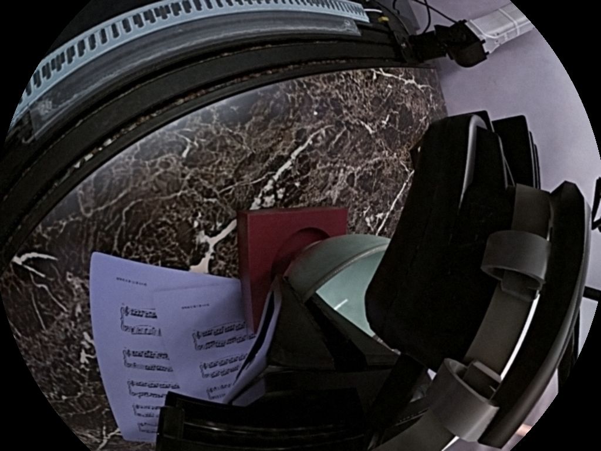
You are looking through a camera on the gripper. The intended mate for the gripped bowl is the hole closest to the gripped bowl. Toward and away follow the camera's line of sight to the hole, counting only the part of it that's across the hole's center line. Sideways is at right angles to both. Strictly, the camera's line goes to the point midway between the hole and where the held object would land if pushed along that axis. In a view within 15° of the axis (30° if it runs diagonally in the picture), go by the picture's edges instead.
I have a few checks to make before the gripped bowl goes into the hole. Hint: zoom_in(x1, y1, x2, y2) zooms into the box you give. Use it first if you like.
zoom_in(230, 200, 390, 360)
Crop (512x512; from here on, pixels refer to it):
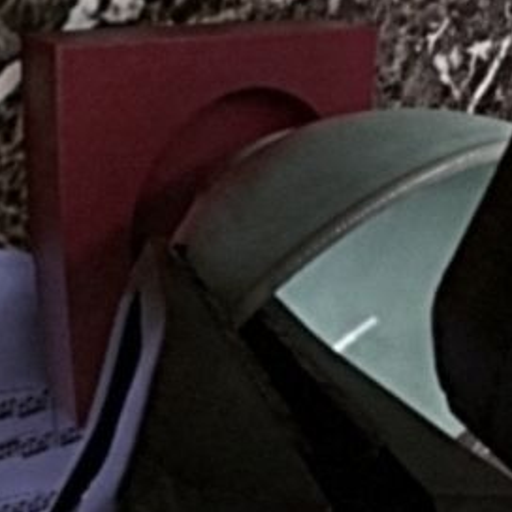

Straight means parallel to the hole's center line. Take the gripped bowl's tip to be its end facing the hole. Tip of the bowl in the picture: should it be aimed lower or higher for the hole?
lower
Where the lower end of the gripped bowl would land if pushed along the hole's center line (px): [253, 205]
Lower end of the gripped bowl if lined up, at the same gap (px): [269, 230]
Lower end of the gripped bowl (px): [277, 218]
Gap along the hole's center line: 11 mm
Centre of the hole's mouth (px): [245, 218]
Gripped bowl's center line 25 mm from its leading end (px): [322, 276]
